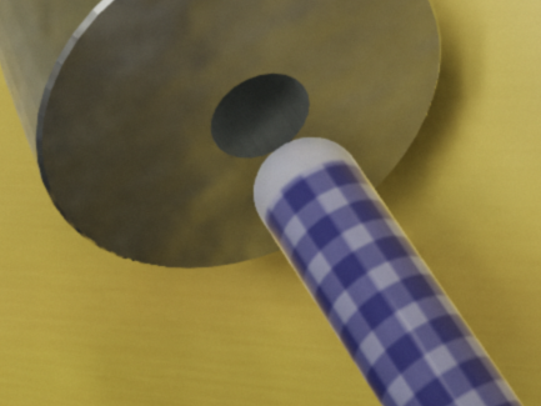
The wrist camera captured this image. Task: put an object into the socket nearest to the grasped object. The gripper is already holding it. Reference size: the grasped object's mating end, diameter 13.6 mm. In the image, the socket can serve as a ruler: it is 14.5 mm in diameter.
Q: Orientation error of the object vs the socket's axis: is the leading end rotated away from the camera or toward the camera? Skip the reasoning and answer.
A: toward
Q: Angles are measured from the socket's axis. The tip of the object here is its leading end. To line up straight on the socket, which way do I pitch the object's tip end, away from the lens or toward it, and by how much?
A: Away from the lens, 9°
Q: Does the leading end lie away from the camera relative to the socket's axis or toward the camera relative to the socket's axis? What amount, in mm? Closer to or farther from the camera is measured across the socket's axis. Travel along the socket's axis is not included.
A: 3.6 mm toward
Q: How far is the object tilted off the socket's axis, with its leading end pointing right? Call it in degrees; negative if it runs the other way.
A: 0
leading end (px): (286, 155)
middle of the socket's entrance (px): (261, 117)
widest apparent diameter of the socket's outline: 105 px
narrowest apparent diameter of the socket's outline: 76 px
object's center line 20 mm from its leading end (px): (362, 273)
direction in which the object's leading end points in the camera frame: [-0.53, -0.70, 0.48]
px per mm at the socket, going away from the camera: 5.2
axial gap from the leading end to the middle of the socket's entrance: 12.2 mm
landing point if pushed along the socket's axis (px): (251, 100)
